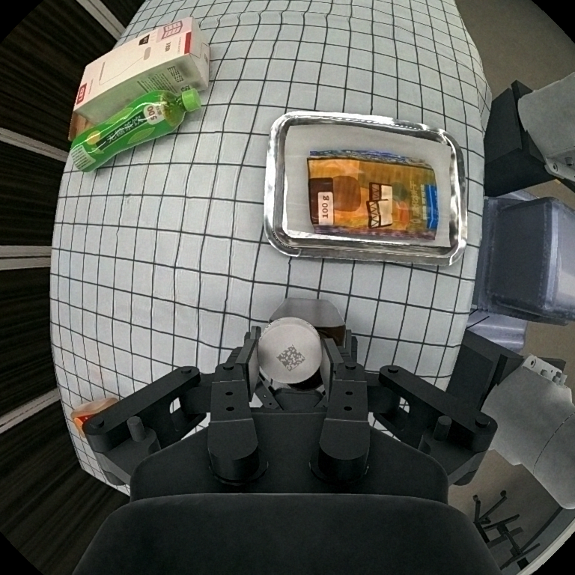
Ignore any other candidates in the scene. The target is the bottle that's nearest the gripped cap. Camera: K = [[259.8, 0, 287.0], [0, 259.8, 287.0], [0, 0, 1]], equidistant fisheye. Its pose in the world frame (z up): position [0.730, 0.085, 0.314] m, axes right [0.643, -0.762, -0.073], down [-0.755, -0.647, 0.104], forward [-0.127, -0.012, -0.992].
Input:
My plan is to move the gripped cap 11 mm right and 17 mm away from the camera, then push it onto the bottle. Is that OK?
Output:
Not yet. Tilt the gripped cap's tail end 3 deg left, pivoting on its leading end. Then make that move, and guide it straight on.

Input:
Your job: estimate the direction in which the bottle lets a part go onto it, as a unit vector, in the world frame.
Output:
[0.00, 0.00, -1.00]

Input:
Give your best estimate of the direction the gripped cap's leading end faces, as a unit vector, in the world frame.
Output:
[-0.02, 0.05, -1.00]

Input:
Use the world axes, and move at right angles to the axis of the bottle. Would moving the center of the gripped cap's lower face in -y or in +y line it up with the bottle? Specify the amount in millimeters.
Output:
-y, 19 mm

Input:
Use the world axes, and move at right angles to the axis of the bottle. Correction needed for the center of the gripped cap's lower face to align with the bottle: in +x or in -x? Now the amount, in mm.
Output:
-x, 7 mm

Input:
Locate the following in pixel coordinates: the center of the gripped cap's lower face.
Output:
(289, 347)

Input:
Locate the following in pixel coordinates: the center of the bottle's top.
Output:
(305, 369)

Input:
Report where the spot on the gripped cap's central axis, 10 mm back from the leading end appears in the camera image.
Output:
(289, 353)

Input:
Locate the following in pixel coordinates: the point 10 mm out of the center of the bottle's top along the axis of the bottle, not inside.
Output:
(304, 376)

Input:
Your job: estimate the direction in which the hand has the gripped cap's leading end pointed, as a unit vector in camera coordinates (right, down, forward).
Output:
[0.02, -0.12, 0.99]

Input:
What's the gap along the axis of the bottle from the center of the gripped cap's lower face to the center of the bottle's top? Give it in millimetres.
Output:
5 mm

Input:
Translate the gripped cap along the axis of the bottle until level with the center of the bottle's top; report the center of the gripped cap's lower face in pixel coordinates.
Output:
(290, 344)
